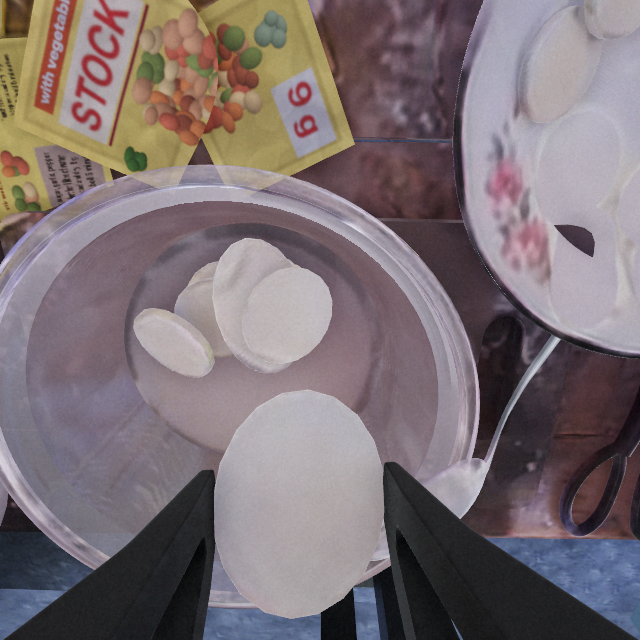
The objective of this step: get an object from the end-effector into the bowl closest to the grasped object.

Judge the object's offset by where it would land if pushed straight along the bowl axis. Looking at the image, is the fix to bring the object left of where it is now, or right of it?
The fix is to bring it left.

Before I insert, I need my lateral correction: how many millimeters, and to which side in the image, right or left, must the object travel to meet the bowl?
24.9 mm, left

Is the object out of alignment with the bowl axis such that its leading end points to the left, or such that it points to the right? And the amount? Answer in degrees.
Left, 1°

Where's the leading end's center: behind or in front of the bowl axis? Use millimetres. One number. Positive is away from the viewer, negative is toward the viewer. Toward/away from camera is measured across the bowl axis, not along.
-16.1

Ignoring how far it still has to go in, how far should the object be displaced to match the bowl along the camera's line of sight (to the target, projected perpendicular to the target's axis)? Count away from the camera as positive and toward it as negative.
+16.1 mm

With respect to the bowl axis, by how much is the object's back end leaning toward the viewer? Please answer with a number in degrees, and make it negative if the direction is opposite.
+27

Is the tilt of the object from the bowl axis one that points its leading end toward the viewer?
No

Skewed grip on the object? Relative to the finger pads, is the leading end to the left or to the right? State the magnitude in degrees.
Left, 4°
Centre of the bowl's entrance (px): (227, 432)
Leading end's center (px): (299, 496)
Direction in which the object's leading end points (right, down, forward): [-0.12, 0.09, 0.99]
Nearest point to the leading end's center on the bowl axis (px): (195, 526)
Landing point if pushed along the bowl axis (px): (305, 407)
